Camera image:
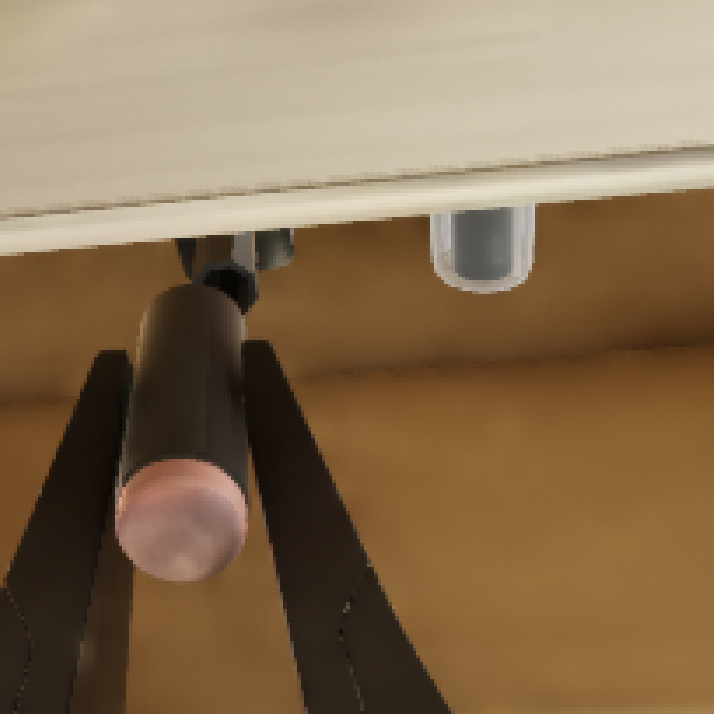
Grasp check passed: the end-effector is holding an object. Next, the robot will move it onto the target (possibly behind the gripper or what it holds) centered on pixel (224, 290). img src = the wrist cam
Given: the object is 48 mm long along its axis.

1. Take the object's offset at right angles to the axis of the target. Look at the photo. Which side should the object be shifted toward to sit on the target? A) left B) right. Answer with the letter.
B
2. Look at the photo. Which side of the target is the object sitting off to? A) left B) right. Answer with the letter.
A
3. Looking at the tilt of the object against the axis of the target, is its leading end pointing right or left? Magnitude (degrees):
1° left
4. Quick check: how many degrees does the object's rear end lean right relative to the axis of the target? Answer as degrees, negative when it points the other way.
1
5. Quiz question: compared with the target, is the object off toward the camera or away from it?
Toward it
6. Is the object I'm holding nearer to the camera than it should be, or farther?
It's nearer than it should be.
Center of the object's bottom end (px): (193, 330)
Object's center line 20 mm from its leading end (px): (189, 400)
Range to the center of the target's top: 17.7 cm
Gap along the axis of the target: 25.1 mm
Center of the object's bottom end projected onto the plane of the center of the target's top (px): (199, 265)
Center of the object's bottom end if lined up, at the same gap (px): (223, 358)
